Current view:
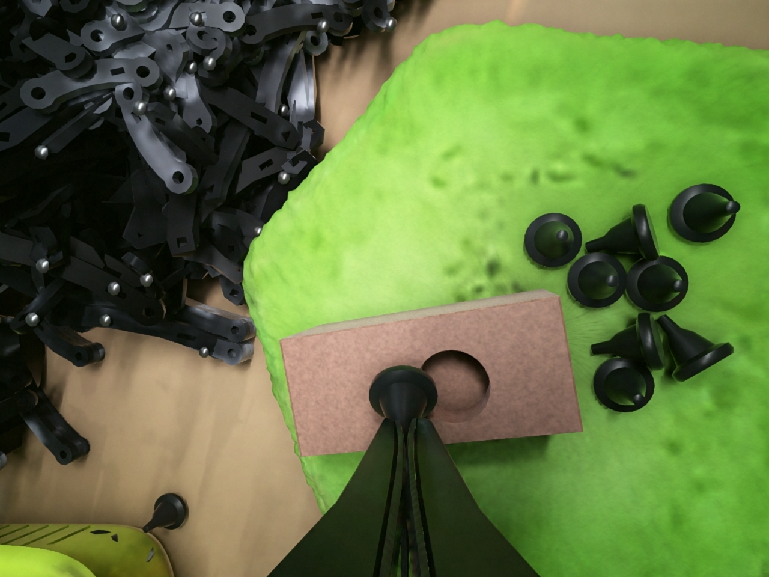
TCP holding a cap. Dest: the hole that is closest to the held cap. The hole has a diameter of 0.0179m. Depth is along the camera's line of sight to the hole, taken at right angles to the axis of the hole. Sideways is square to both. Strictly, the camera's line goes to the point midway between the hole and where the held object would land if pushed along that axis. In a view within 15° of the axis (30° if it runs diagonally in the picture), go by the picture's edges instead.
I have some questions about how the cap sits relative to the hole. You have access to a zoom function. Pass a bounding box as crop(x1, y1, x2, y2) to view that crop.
crop(250, 270, 520, 540)
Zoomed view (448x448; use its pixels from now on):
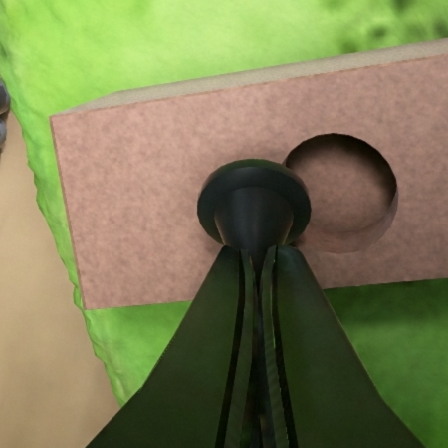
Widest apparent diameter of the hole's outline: 126 px
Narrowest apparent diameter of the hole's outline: 119 px
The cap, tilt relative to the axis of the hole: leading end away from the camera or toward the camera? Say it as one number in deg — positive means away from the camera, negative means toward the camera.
-21
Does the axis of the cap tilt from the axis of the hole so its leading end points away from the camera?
No
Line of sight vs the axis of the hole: 16°
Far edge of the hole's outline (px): (311, 247)
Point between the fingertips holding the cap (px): (254, 288)
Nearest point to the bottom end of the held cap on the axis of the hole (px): (332, 206)
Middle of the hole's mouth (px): (335, 193)
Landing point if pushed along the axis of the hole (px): (261, 185)
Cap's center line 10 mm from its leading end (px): (253, 251)
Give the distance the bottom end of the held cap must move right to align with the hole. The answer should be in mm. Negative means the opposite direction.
10.4
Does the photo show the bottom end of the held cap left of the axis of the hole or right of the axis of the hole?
Left
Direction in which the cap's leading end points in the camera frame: [0.04, -0.49, 0.87]
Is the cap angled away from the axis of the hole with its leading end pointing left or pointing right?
Left
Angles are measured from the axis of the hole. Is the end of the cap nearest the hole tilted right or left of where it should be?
left
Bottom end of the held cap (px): (253, 197)
